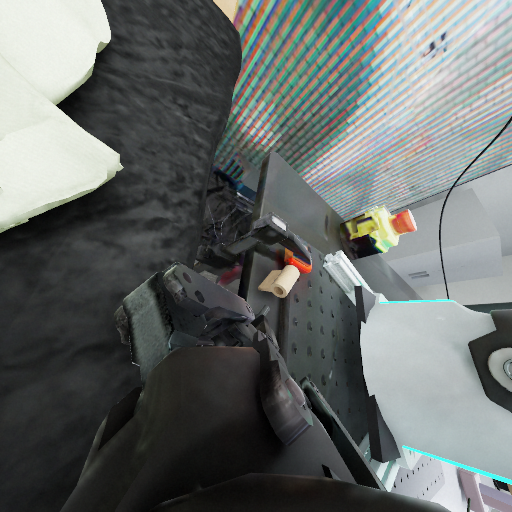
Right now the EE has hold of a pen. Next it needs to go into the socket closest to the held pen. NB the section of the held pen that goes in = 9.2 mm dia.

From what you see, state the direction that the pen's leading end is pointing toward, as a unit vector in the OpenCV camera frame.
[0.60, -0.66, 0.45]
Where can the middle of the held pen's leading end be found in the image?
[267, 306]
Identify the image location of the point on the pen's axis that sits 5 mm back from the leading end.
[264, 311]
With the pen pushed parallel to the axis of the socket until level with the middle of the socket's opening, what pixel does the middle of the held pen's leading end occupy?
[278, 290]
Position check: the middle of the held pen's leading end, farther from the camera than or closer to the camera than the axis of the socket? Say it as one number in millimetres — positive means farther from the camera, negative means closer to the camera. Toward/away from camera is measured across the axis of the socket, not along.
0.2
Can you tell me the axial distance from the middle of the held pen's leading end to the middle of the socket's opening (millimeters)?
22.1 mm
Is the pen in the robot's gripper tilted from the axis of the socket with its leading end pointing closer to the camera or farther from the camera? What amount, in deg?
Unclear from this view: somewhere between 38° closer and 6° closer. I'd look again from closer, or from another side.
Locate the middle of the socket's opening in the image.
[278, 290]
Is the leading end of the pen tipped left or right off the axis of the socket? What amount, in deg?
Unclear from this view: probably between 14° left and 18° right. A closer look or another angle would help.
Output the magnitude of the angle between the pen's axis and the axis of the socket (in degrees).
16°
